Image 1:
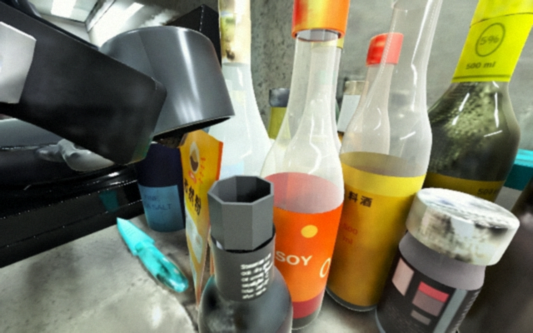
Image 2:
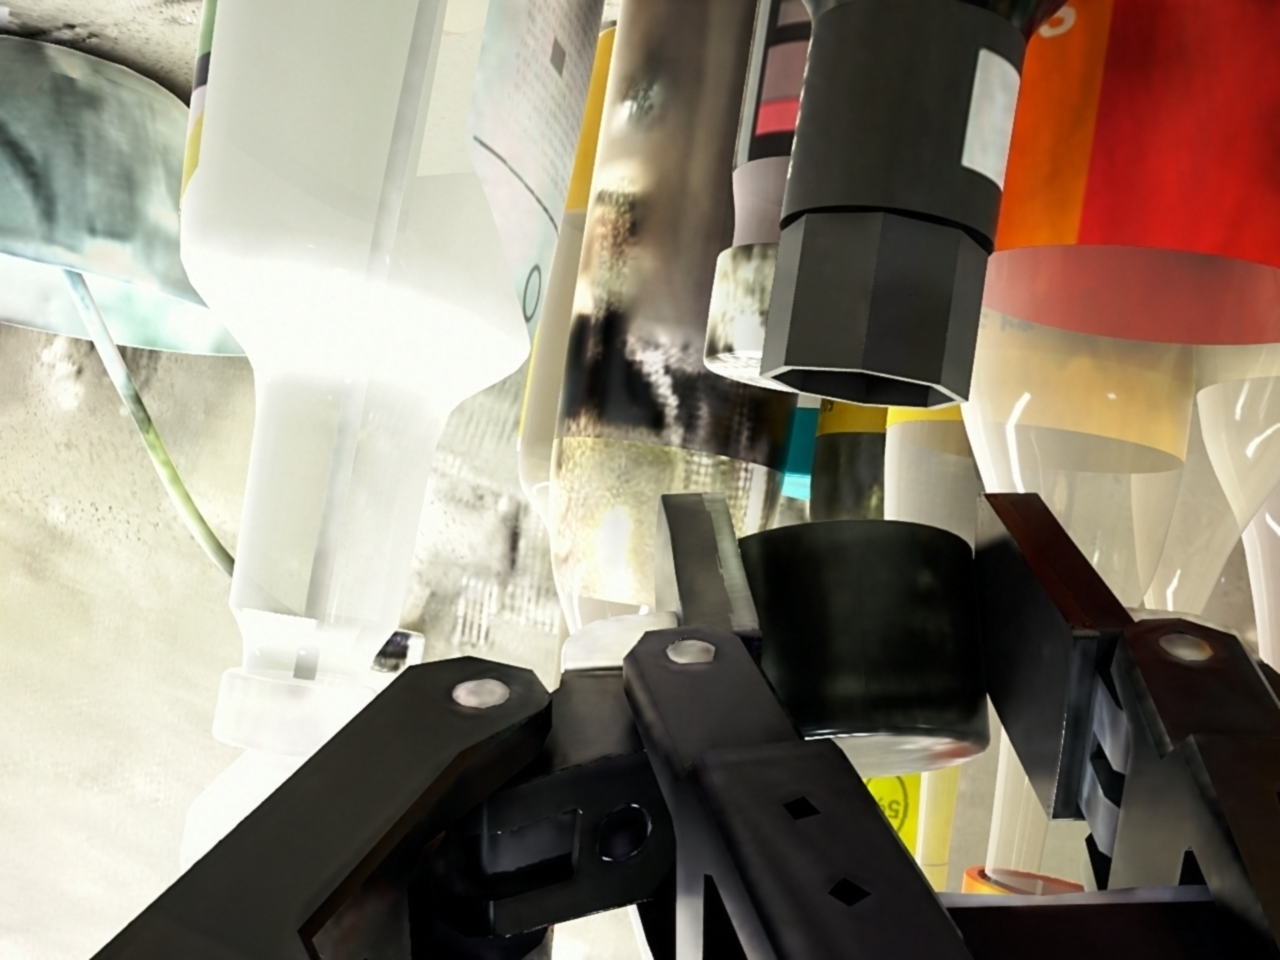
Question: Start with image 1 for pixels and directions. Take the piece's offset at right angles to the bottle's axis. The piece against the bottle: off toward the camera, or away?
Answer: toward the camera
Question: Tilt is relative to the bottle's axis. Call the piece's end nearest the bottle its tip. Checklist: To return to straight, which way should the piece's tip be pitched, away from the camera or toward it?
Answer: The tip should be pitched 12° away from the camera.
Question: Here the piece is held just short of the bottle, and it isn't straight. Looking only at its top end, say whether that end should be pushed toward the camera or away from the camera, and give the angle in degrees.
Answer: Toward the camera, 12°
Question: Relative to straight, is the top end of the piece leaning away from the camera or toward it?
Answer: It leans 12 degrees away from the camera.
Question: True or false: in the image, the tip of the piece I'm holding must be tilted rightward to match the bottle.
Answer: False
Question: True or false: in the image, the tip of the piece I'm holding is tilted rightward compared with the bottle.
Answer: True
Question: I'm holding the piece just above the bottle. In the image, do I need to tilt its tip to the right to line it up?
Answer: No
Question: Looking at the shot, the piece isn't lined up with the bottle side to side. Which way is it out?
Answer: Left
